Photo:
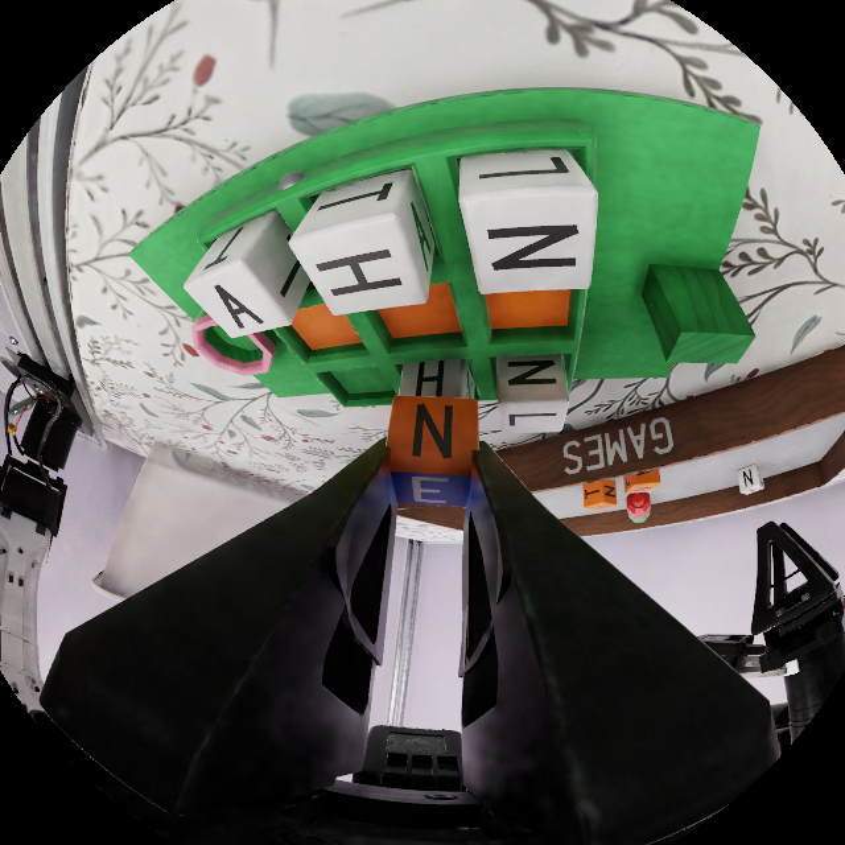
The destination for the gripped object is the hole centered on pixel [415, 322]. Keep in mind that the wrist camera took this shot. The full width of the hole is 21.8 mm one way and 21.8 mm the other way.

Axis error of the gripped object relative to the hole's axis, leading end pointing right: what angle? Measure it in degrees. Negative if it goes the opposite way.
-0.8
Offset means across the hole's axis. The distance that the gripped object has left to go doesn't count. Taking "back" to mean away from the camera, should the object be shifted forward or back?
forward
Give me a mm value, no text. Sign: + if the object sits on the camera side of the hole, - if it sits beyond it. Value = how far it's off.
-11.6
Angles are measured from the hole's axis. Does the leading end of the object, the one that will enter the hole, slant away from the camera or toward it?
away
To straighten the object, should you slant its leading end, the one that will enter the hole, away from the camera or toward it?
toward
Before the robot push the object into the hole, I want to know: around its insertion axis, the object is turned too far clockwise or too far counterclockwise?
Too far clockwise
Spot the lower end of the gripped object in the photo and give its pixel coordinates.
(435, 419)
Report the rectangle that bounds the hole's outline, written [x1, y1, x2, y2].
[356, 283, 467, 353]
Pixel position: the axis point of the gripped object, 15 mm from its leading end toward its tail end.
(432, 471)
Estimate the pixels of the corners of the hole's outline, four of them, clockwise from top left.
(356, 297), (450, 283), (467, 346), (388, 353)
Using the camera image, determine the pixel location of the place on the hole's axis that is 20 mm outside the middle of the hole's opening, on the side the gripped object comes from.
(405, 387)
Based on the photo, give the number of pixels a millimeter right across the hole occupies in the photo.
3.8
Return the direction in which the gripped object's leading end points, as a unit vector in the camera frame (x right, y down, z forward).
[0.07, -0.82, 0.57]
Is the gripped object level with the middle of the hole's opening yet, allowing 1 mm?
No
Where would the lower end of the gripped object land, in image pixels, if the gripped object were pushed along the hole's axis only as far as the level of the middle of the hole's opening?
(441, 352)
